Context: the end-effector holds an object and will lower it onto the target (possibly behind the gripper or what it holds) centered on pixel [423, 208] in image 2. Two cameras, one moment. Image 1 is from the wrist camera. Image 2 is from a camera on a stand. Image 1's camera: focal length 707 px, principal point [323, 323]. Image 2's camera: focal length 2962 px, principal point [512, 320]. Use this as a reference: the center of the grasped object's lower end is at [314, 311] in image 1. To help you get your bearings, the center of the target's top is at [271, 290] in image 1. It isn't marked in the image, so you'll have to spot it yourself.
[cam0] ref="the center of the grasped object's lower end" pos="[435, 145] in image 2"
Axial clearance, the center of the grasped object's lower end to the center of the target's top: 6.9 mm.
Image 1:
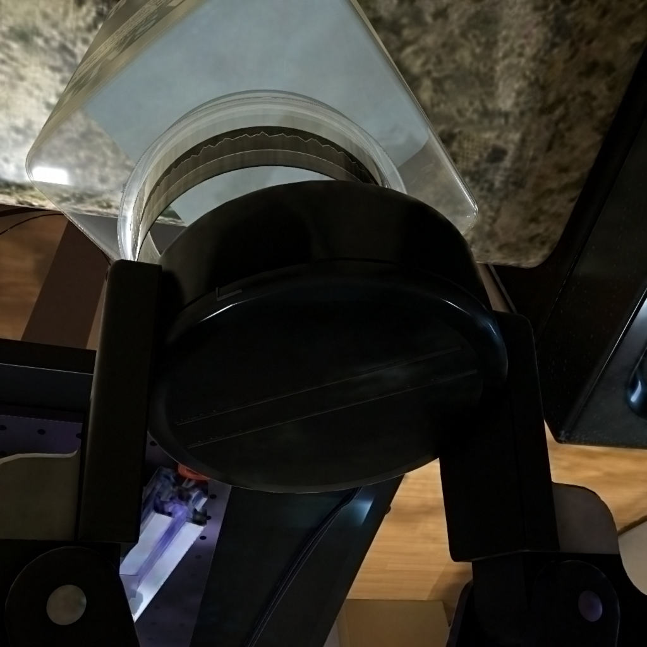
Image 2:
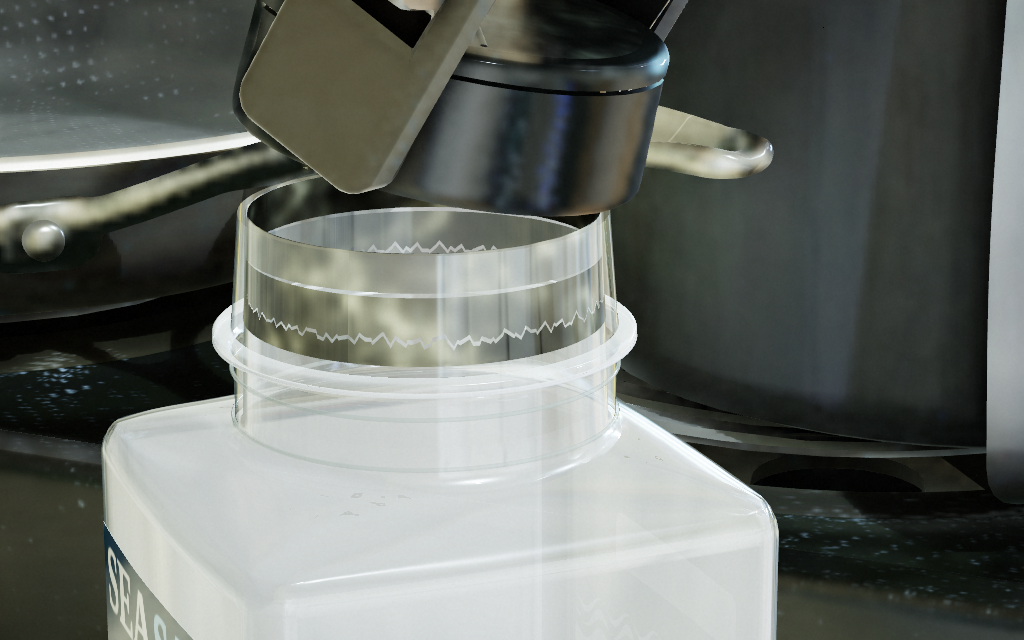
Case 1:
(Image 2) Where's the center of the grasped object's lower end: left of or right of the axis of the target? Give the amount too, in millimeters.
Right, 2 mm
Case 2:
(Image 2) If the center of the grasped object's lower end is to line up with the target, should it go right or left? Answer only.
Left
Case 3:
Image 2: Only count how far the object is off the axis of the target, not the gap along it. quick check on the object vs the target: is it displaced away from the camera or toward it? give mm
away from the camera, 7 mm
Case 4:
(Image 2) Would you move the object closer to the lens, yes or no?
Yes
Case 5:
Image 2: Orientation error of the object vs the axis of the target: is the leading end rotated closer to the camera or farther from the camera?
Farther
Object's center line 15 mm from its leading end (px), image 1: [323, 384]
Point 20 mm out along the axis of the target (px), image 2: [422, 56]
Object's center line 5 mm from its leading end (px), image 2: [443, 109]
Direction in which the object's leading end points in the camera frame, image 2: [-0.21, 0.93, 0.31]
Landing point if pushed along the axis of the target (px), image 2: [436, 196]
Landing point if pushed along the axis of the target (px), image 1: [310, 288]
